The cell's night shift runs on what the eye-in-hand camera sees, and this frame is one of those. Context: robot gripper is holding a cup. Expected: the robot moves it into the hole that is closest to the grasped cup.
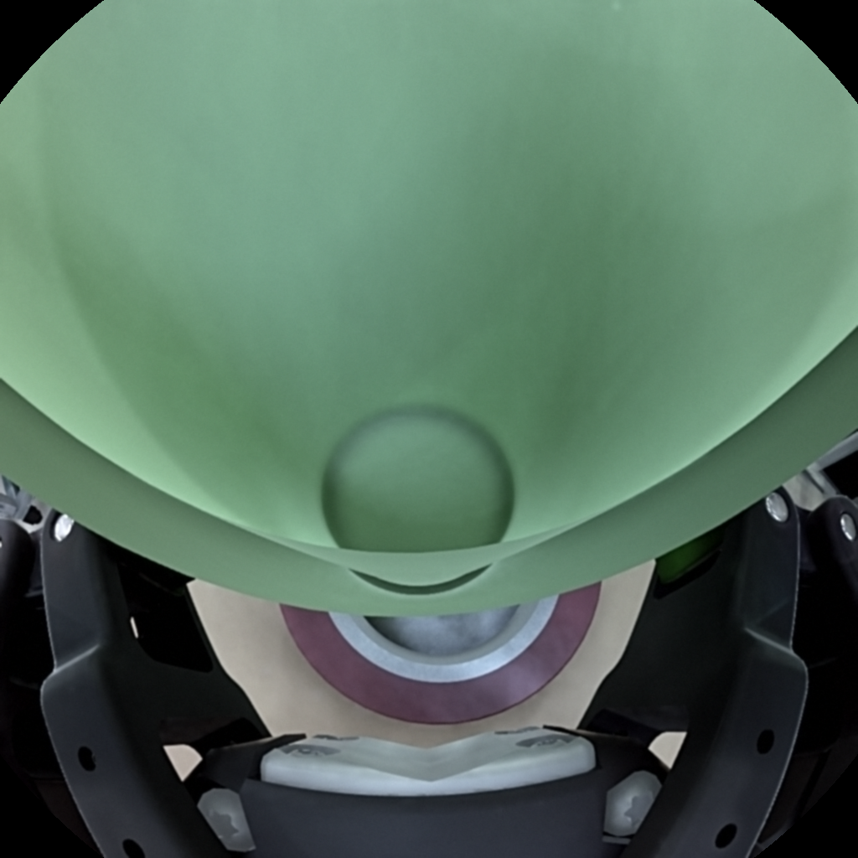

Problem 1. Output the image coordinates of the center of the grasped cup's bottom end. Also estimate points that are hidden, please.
[417, 495]

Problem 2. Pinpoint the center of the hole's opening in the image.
[442, 558]

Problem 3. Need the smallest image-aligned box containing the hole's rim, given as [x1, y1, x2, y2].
[334, 456, 547, 665]

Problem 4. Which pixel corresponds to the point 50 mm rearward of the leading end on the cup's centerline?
[415, 416]

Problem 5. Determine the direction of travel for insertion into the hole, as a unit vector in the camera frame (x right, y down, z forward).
[-0.03, 0.42, 0.91]

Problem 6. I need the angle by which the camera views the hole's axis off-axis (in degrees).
6 degrees

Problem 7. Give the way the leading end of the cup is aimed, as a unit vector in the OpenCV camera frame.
[-0.02, 0.49, 0.87]

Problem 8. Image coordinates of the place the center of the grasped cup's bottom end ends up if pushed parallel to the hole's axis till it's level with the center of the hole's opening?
[417, 500]

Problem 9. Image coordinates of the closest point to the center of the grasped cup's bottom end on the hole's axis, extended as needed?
[443, 556]

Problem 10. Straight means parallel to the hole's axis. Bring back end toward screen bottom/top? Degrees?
Toward screen bottom, 4°

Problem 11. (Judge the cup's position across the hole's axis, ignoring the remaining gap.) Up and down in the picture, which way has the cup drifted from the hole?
Up

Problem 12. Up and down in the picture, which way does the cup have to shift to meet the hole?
Down

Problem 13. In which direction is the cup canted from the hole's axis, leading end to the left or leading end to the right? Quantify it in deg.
right, 1 degree

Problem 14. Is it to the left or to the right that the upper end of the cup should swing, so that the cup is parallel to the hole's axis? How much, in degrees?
right, 1 degree

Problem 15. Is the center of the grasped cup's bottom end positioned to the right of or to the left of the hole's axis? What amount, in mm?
left, 8.4 mm

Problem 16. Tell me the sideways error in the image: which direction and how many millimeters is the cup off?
Left, 8.4 mm
